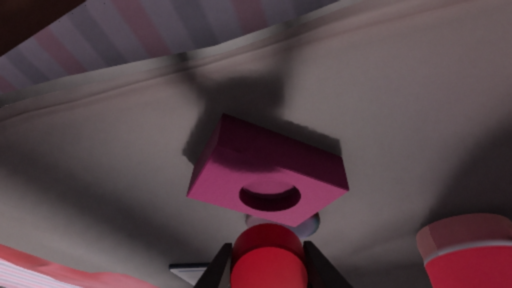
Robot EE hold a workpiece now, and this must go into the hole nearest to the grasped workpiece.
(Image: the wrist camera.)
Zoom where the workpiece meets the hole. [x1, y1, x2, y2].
[160, 68, 380, 288]
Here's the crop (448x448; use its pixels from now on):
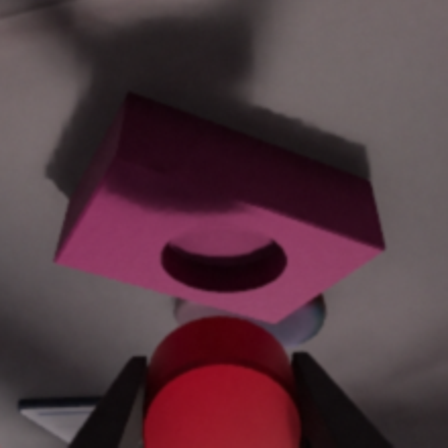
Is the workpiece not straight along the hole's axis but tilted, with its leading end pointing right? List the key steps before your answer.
Leading end at (219, 381)
10 mm back along its center line: (221, 416)
If it were straight, that would be at (218, 435)
The difference has a component of 2.6 px right
At about 5.3 px/mm, that's 2.6 / 5.3 = 0.5 mm
Its rear end leans asin(0.5 / 10) = 3° that way, so its leading end points left
So: No
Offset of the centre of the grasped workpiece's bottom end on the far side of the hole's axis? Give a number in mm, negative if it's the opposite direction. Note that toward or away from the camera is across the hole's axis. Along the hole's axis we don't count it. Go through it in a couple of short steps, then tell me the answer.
Leading end at (219, 381), hole at (223, 262)
Gap along the axis ≈ 31.5 mm
Pushed straight in, it lands at (222, 249)
Its miss has a component of 13.3 px to the near side
Scale that way ≈ 2.14 px/mm
Offset = 13.3 / 2.14 = 6.2 mm
So: -6.2
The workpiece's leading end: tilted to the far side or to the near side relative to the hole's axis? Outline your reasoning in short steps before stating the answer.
If it were straight, the workpiece would be seen about 71° from end-on
It's seen about 37° from end-on
Its rear end leans 71 - 37 = 34° to the near side, so its leading end points to the far side
So: Far side
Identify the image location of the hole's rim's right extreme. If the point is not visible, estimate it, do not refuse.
(287, 264)
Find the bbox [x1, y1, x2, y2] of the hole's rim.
[160, 226, 287, 292]
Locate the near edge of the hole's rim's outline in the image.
(223, 226)
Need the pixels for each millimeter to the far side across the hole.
2.1
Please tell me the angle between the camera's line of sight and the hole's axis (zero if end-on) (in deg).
59
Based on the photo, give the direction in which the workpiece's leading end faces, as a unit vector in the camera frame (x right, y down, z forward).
[0.01, -0.24, 0.97]
